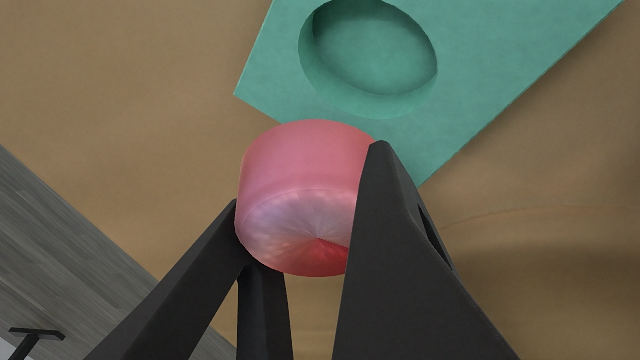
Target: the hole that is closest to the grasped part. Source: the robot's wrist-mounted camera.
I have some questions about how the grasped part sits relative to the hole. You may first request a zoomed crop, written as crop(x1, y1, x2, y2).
crop(180, 0, 490, 310)
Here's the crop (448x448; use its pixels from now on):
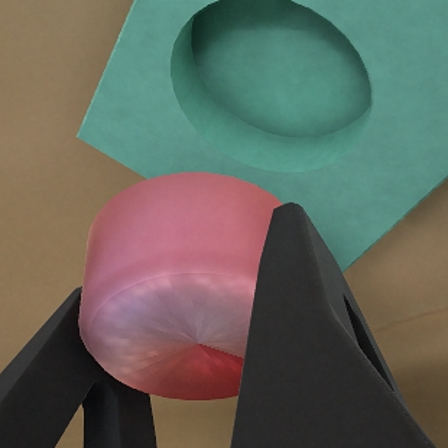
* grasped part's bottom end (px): [195, 252]
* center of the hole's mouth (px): [267, 91]
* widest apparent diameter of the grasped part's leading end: 215 px
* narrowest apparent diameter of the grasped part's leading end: 145 px
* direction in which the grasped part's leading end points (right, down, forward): [-0.02, -0.74, 0.67]
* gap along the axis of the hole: 28 mm
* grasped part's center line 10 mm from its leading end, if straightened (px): [172, 301]
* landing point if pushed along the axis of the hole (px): [250, 139]
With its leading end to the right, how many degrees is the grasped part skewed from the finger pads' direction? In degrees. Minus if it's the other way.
0
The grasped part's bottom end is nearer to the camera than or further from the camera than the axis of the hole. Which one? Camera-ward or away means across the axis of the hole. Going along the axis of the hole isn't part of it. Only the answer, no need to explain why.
further
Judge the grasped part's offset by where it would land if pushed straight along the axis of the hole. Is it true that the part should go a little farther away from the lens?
No
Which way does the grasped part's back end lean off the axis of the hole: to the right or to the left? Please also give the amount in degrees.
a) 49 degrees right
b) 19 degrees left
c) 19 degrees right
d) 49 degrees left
c
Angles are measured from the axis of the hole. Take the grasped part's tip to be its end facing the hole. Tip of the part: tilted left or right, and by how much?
Left by 19°
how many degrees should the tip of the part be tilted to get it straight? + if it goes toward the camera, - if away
+7°
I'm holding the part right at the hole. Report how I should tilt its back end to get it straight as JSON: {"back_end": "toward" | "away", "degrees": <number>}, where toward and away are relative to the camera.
{"back_end": "away", "degrees": 7}
